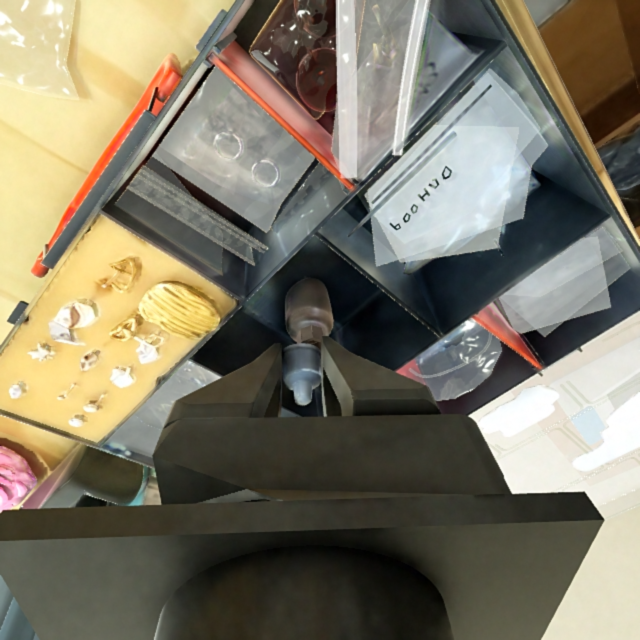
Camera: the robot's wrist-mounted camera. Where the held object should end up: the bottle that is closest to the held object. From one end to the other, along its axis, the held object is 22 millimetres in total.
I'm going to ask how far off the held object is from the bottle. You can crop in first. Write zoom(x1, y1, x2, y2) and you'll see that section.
zoom(220, 300, 340, 420)
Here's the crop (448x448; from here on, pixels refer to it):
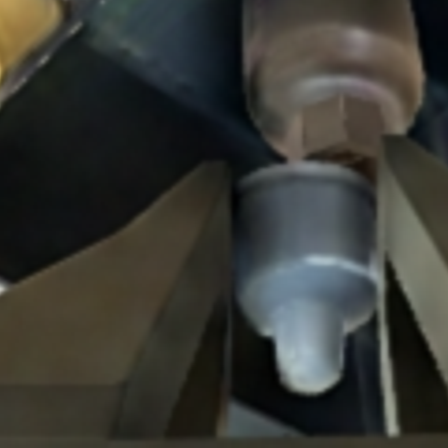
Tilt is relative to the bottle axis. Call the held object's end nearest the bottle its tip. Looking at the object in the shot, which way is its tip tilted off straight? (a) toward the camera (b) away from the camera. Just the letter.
a
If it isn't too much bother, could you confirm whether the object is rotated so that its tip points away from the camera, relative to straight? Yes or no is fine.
No
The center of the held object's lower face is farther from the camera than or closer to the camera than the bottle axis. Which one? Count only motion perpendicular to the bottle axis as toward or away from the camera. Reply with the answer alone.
closer
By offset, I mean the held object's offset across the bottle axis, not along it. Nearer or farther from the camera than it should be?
nearer
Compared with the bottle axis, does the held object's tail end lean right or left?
left
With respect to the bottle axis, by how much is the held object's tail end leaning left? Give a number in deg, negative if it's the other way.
+2
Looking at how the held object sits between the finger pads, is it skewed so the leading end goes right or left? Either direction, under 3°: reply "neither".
neither
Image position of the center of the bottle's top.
[346, 182]
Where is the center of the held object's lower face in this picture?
[301, 204]
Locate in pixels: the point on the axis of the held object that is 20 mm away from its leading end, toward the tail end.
[309, 365]
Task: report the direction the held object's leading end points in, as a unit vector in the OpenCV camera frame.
[-0.07, -0.77, 0.63]
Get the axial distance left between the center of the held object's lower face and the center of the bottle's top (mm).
6 mm
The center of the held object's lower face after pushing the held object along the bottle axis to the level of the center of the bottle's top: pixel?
[297, 168]
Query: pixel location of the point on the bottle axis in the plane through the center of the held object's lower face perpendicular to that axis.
[351, 218]
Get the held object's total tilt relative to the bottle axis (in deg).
11°
